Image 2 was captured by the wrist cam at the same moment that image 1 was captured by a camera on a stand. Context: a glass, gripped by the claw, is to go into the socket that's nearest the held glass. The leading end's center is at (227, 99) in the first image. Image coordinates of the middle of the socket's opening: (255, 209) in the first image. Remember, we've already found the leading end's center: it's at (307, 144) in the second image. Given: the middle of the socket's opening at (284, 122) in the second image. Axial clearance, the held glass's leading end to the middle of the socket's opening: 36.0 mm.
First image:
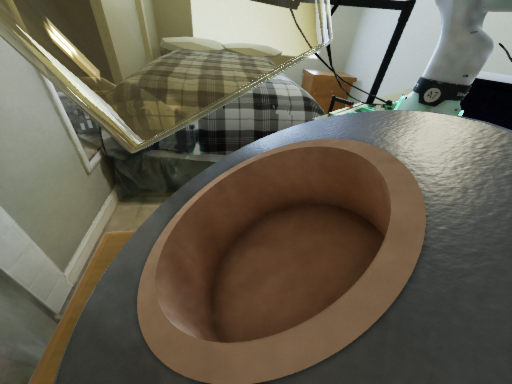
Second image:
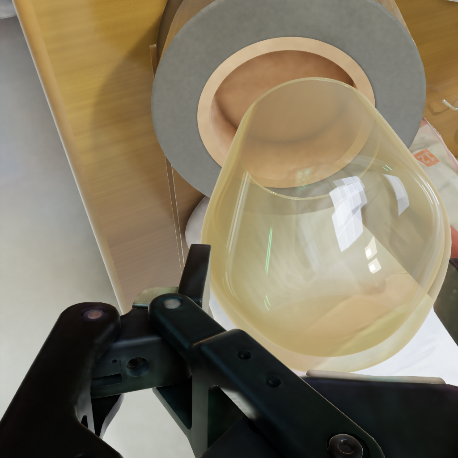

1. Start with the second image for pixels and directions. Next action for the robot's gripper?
Tilt the glass's tail end 4 deg away from the camera, pivoting on its leading end. Move the glass 10.8 mm left and 11.2 mm away from the camera. Then push it straight in.
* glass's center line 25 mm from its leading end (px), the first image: (183, 12)
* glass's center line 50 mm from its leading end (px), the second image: (316, 212)
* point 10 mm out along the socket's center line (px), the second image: (285, 133)
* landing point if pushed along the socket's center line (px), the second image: (303, 103)
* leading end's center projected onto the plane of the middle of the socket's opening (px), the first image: (269, 182)
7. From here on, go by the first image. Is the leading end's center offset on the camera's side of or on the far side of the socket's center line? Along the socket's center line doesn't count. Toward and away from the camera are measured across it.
far side
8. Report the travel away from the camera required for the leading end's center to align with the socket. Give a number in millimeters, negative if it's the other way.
-12.1
